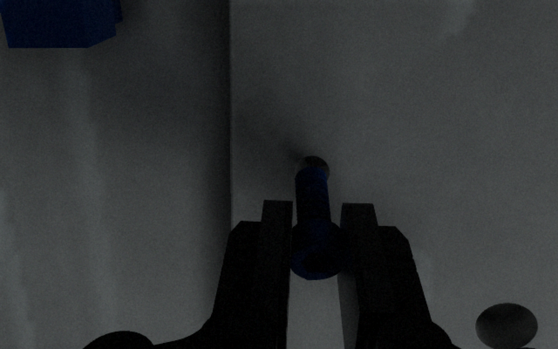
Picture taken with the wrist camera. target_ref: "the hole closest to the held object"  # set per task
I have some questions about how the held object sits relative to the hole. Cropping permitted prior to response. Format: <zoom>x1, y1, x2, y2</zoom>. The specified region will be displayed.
<zoom>220, 120, 380, 280</zoom>
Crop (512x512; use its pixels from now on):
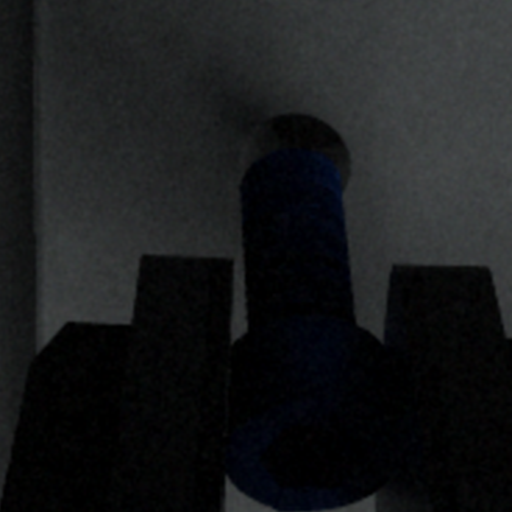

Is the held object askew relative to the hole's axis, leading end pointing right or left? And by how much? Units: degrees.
13° left

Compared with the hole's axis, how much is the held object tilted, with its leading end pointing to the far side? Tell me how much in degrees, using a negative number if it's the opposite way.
-16
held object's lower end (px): [290, 183]
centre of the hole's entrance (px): [295, 164]
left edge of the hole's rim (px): [243, 151]
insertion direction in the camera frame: [0.16, -0.41, 0.90]
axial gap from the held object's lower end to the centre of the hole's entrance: 4.7 mm
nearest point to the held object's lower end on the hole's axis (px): [289, 187]
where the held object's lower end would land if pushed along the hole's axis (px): [296, 160]
